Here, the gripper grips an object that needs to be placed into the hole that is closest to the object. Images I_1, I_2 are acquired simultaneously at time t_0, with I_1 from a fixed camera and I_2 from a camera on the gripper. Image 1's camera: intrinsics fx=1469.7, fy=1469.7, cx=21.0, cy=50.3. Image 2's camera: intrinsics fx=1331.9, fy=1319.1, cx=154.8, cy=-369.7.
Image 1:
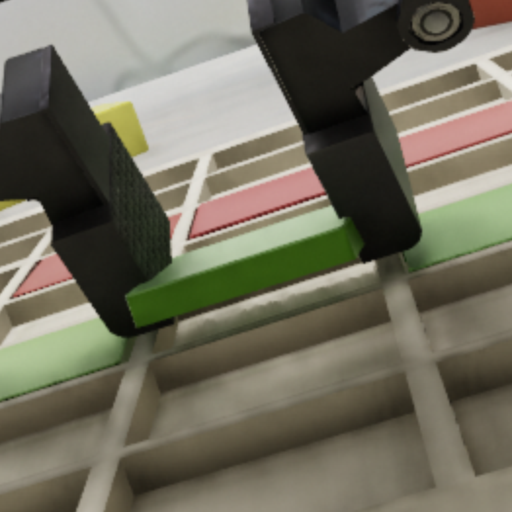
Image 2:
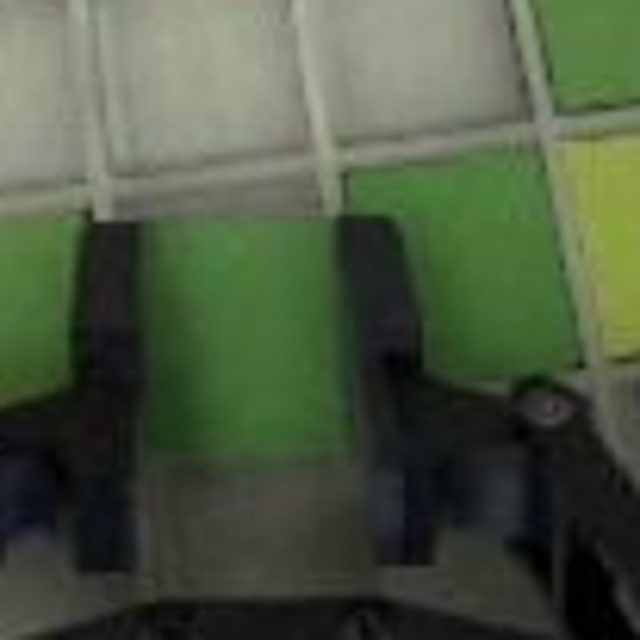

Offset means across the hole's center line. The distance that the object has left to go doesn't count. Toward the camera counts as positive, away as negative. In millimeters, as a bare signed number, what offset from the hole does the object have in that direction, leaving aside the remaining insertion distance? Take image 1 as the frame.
3.1
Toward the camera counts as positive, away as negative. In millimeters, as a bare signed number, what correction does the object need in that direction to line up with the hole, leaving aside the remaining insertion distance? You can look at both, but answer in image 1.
-3.1
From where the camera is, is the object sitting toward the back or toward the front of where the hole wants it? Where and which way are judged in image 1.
front
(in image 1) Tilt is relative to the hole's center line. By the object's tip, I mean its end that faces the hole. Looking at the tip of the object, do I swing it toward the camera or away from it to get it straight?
Away
